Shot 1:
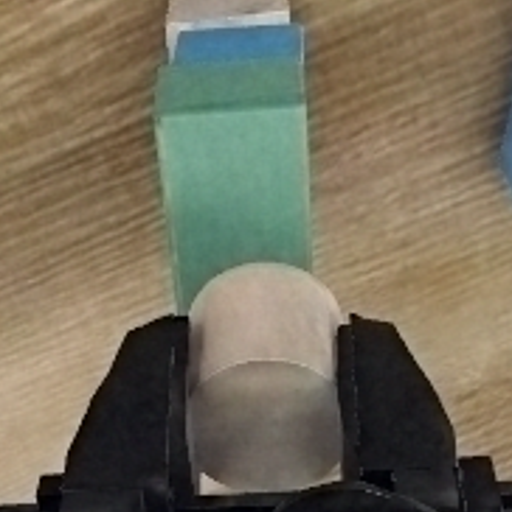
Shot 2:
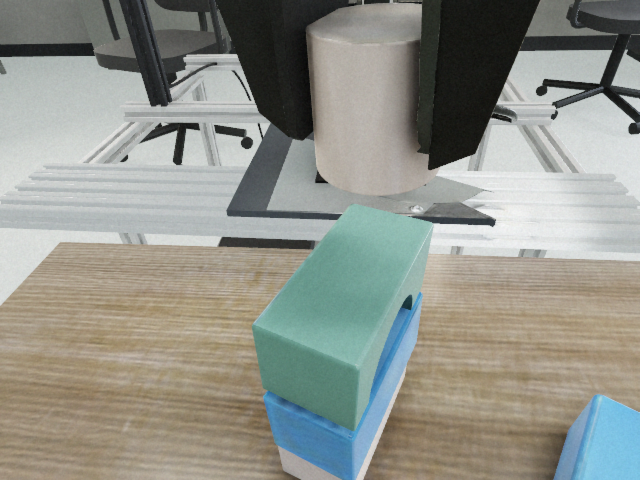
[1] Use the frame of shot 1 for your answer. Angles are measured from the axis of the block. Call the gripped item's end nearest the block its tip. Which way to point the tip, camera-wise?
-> Away from the camera.
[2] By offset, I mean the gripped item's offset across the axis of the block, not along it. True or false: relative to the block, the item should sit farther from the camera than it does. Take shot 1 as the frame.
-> True
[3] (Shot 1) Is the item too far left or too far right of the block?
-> right
